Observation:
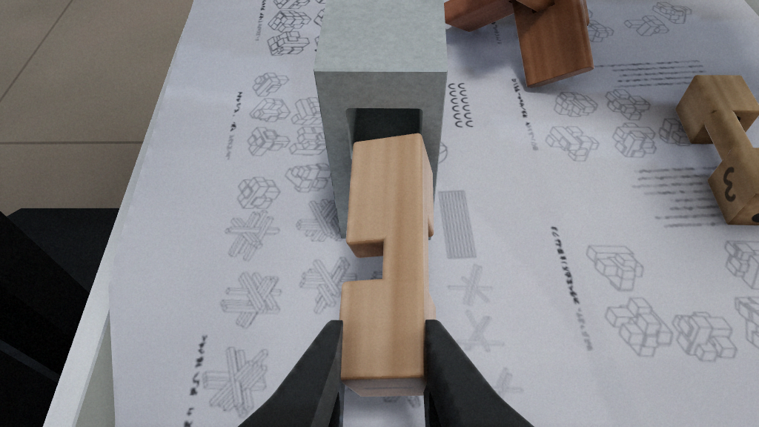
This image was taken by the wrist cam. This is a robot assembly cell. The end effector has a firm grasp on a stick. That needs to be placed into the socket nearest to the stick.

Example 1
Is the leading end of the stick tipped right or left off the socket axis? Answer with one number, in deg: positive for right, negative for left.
0
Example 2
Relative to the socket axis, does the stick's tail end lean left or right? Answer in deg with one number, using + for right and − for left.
0
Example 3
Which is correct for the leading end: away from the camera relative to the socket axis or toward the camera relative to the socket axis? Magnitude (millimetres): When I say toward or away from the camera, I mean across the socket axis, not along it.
Away, 3.9 mm
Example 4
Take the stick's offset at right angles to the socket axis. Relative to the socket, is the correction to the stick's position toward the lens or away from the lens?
Toward the lens
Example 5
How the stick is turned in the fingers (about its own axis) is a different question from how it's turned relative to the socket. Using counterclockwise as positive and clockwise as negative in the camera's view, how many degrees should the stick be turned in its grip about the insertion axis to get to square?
-14°
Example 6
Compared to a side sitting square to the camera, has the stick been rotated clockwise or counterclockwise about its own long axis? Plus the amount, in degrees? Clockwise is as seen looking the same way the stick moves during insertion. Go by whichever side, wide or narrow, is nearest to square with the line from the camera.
Counterclockwise, 14°
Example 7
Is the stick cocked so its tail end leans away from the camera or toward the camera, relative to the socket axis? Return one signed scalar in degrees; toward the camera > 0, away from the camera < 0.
-5
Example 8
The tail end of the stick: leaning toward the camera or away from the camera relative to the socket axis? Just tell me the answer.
Away
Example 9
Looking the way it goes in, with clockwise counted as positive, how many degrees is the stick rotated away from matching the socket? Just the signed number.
-13
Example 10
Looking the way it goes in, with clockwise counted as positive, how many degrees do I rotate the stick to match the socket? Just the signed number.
+13
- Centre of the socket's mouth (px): (384, 136)
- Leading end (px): (394, 157)
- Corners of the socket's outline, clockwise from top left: (345, 108), (423, 108), (420, 161), (350, 160)
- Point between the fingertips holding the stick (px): (383, 341)
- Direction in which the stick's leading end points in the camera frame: [0.04, -0.85, 0.52]
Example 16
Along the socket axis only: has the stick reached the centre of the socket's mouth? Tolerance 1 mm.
No
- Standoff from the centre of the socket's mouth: 4.0 mm
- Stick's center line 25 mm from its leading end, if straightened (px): (391, 231)
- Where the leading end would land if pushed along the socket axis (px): (394, 146)
